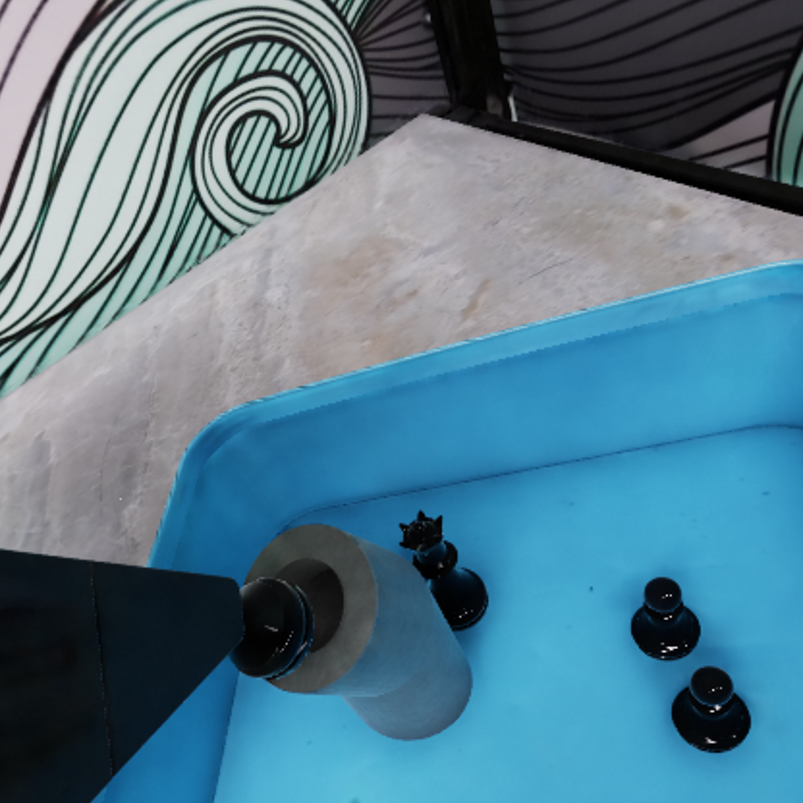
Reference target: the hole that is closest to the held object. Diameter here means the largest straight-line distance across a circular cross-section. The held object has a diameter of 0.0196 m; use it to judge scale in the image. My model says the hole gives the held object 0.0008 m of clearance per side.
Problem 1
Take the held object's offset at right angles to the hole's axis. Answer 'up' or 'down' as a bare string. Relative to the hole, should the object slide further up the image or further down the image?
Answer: up
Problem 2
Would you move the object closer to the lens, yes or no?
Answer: No
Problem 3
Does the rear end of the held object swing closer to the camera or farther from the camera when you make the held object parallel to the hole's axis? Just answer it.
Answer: Closer
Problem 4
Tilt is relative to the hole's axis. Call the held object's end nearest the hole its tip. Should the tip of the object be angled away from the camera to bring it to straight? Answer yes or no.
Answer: yes
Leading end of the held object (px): [279, 630]
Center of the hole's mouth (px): [302, 605]
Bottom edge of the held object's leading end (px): [268, 678]
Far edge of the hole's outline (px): [265, 598]
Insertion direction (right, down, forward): [0.54, 0.23, 0.81]
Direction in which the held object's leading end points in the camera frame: [0.65, 0.25, 0.72]
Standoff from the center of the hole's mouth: 0.0106 m
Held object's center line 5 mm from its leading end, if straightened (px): [263, 627]
